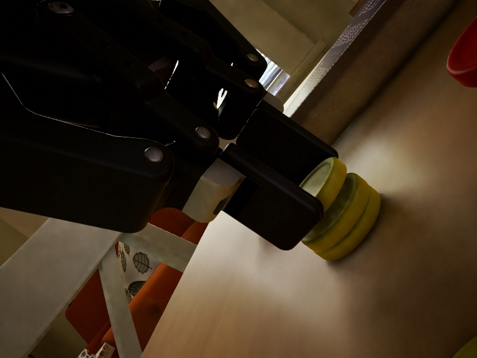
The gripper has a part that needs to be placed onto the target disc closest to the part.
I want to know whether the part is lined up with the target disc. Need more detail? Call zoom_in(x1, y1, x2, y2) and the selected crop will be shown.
zoom_in(260, 150, 400, 290)
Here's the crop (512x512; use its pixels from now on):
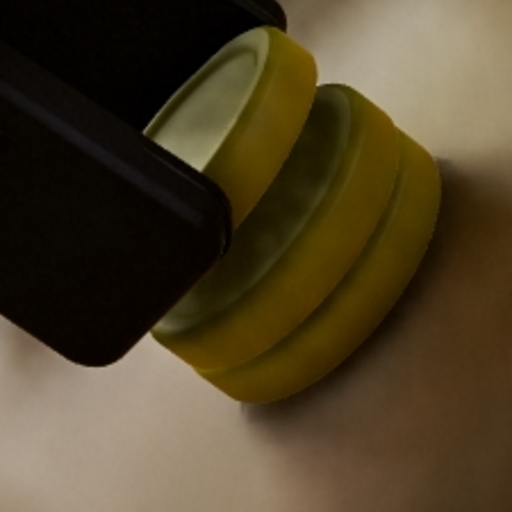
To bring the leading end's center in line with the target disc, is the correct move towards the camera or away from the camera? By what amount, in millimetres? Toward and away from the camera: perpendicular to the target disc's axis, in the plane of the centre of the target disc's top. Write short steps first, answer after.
Leading end at (213, 183), target disc at (242, 207)
Gap along the axis ≈ 3.7 mm
Pushed straight on, it lands at (242, 204)
Its miss has a component of 1.2 px away from the camera
Scale that way ≈ 3.61 px/mm
Offset = 1.2 / 3.61 = 0.3 mm
Answer: towards, 0.3 mm
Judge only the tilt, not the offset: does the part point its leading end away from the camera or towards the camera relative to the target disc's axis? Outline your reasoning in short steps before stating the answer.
If it were straight, the part would be seen about 71° from end-on
It's seen about 74° from end-on
Its rear end leans 74 - 71 = 3° away from the camera, so its leading end points towards the camera
Answer: towards
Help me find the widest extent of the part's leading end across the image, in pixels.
322 px
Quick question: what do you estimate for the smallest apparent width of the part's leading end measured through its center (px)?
88 px
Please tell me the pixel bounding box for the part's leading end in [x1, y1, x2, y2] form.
[115, 55, 322, 315]
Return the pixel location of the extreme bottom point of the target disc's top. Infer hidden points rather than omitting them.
(144, 332)
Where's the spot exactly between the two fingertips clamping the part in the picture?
(203, 188)
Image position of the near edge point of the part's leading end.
(253, 212)
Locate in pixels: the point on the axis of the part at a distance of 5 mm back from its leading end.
(173, 154)
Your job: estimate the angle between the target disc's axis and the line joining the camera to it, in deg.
69 degrees
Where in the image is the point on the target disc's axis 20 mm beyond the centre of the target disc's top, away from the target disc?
(84, 90)
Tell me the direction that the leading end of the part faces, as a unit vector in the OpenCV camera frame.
[0.81, 0.59, 0.06]
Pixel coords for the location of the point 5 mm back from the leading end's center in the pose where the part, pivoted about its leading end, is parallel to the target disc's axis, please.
(174, 154)
